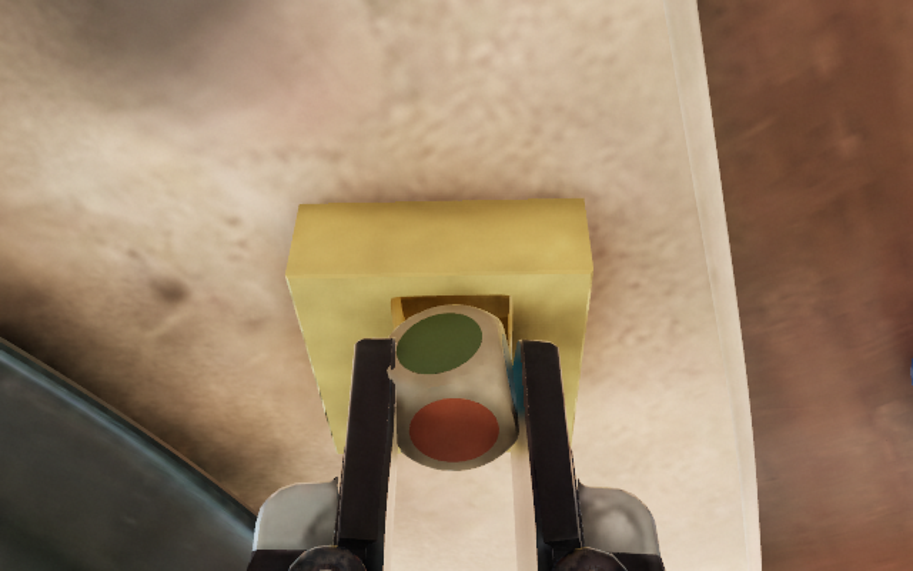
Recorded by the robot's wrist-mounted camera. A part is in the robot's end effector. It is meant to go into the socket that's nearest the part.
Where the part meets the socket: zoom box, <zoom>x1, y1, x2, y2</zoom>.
<zoom>340, 260, 570, 490</zoom>
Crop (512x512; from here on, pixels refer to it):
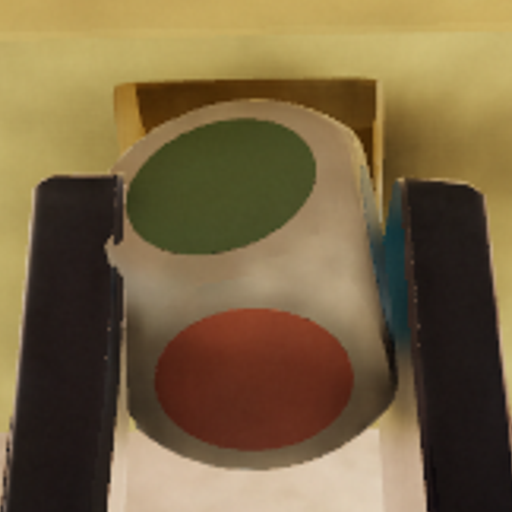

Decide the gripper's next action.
Tilt the part's back end 12° away from the camera, pivoting on its leading end. Twist it 11° clockwise, as seen from its back end. Then push it straight in.

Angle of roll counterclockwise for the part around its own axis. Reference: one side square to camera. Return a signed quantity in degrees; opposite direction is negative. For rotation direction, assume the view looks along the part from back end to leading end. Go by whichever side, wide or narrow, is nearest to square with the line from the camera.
13

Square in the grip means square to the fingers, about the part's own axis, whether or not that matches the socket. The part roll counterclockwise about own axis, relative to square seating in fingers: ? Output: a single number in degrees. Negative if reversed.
15
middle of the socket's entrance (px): [252, 165]
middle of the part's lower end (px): [249, 194]
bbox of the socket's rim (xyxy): [108, 76, 384, 244]
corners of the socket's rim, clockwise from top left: [108, 81], [384, 76], [381, 241], [133, 244]
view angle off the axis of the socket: 52°
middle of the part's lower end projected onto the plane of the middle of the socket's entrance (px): [250, 164]
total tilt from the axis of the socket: 12°
